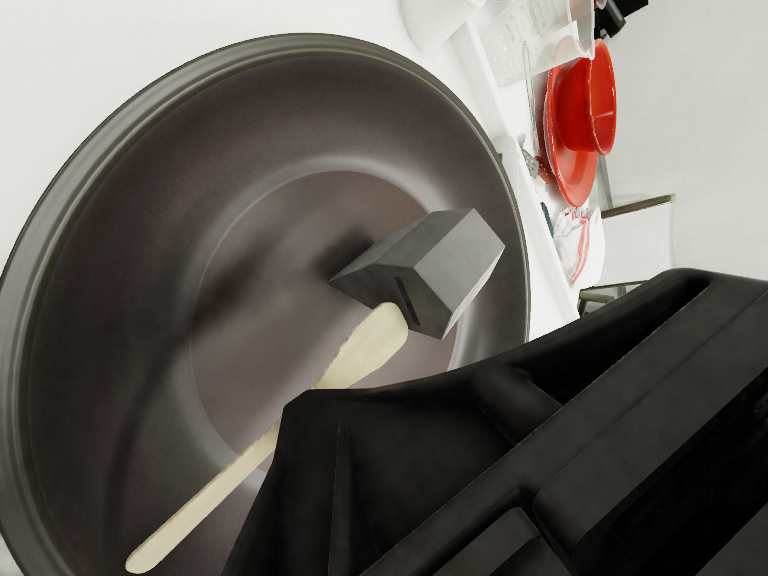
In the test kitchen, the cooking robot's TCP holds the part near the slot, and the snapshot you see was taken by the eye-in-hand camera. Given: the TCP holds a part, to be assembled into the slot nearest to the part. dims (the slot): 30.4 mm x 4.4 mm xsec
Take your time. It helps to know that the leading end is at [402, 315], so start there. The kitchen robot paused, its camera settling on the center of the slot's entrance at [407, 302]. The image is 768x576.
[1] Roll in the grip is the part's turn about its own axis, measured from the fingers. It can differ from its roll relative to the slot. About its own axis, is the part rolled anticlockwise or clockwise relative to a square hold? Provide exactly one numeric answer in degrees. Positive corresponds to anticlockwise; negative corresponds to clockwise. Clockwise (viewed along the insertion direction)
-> -6
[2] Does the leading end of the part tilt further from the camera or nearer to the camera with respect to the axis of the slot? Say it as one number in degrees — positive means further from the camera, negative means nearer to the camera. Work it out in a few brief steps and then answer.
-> If it were straight, the part would be seen about 63° from end-on
It's seen about 69° from end-on
Its back end leans 69 - 63 = 6° further from the camera, so its leading end points nearer to the camera
=> -6
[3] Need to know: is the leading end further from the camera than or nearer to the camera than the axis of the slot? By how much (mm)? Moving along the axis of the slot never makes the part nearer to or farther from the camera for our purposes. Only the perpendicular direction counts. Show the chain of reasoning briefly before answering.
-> Leading end at [402, 315], slot at [407, 302]
Gap along the axis ≈ 2.2 mm
Pushed straight in, it lands at [404, 312]
Its miss has a component of 9.8 px further from the camera
Scale that way ≈ 0.99 px/mm
Offset = 9.8 / 0.99 = 9.9 mm
=> Further, 9.9 mm
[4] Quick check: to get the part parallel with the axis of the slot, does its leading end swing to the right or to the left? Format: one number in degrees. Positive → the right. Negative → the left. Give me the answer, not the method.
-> -4
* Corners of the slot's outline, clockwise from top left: [393, 276], [400, 277], [421, 326], [414, 324]
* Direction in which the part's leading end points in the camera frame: [0.71, -0.60, 0.37]
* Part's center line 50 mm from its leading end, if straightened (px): [329, 395]
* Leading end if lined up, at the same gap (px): [405, 305]
